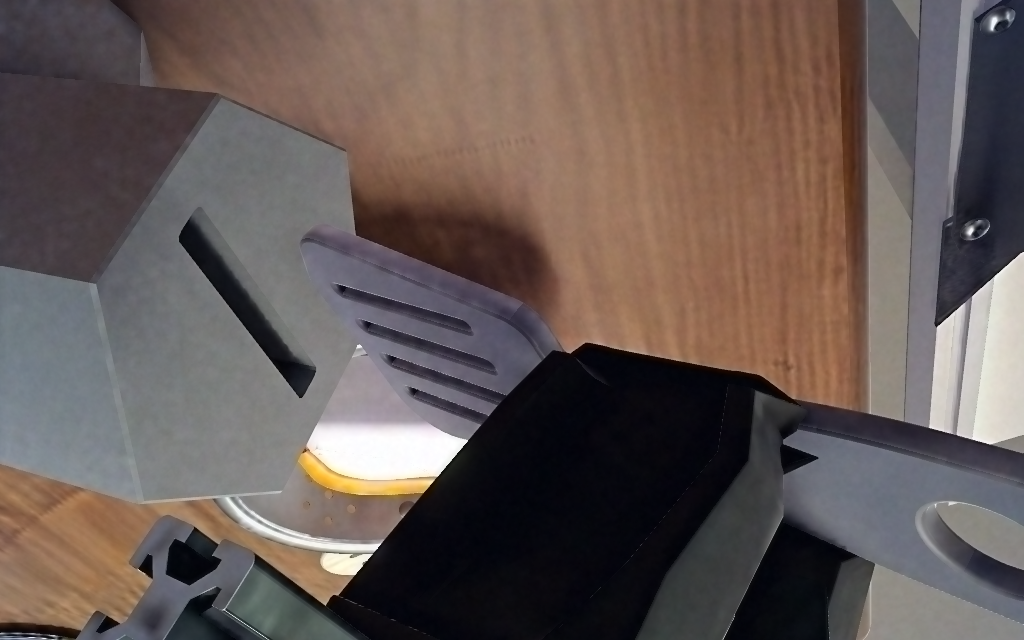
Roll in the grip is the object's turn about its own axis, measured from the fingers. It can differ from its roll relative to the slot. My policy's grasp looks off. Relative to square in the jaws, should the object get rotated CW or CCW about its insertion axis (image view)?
CCW

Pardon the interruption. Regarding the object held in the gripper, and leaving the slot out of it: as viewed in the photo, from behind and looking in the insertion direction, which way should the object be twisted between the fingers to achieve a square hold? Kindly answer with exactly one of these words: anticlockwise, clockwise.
anticlockwise

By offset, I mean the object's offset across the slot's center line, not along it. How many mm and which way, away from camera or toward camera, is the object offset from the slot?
8.5 mm toward the camera.

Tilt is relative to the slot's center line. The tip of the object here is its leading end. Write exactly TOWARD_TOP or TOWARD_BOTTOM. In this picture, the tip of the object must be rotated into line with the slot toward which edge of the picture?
TOWARD_BOTTOM

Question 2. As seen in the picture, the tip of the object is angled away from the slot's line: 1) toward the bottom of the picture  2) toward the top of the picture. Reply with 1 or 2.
2

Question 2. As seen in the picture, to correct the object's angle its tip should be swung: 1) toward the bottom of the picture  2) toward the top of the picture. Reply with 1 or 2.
1

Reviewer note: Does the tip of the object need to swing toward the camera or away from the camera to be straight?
The tip needs to swing 17° toward the camera.

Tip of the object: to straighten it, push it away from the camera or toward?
Toward

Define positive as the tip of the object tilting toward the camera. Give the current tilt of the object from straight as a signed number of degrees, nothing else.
-17

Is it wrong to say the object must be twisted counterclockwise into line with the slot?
No
